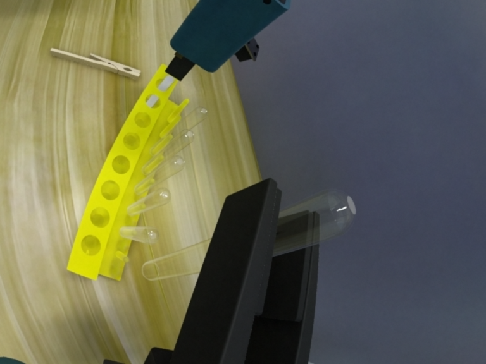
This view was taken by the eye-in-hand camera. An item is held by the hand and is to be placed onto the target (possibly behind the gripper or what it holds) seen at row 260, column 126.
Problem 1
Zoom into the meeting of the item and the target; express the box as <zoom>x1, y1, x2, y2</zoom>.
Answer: <zoom>110, 230, 210, 330</zoom>
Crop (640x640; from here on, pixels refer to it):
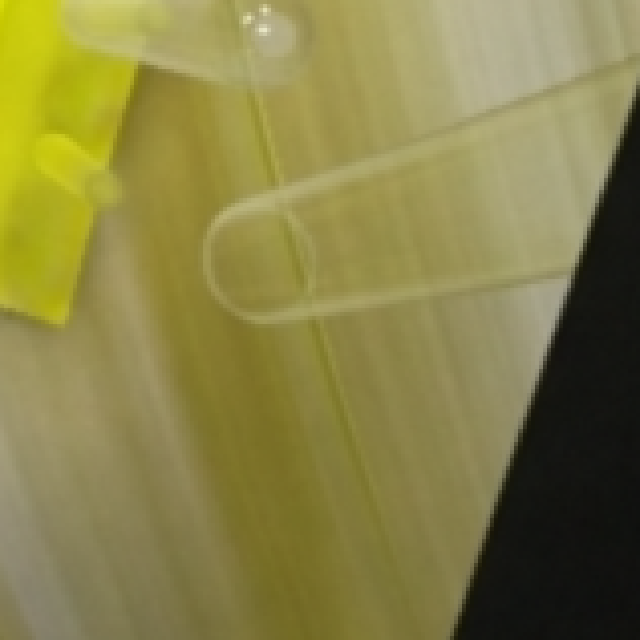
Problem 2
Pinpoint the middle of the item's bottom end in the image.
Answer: (260, 261)
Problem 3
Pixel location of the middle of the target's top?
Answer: (105, 193)
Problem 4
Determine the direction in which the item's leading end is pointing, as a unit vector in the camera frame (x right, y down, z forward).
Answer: [-0.67, 0.40, 0.62]
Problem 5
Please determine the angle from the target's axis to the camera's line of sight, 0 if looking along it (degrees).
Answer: 11°
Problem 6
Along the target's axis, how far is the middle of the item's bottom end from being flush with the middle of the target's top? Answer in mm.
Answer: Hard to tell when looking along the axis: roughly 82 to 109 mm. A look from the side would settle it.
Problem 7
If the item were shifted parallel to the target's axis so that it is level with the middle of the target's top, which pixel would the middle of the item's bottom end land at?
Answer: (130, 184)
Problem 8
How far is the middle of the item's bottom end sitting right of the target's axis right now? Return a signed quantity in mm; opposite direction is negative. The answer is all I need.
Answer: 4
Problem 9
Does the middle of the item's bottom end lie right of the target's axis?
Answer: Yes
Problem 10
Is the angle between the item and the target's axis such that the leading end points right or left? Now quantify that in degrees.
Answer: Left, 5°
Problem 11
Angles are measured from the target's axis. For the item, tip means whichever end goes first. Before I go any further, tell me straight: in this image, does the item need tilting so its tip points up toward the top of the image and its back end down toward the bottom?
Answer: Yes
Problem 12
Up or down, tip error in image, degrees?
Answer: Down 13°
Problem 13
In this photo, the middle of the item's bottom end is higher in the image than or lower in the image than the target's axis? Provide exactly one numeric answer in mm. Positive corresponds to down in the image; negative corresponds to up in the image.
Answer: -2
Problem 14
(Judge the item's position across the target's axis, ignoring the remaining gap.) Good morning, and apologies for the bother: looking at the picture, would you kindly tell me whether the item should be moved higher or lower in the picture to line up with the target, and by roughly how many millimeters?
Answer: Lower, by 2 mm
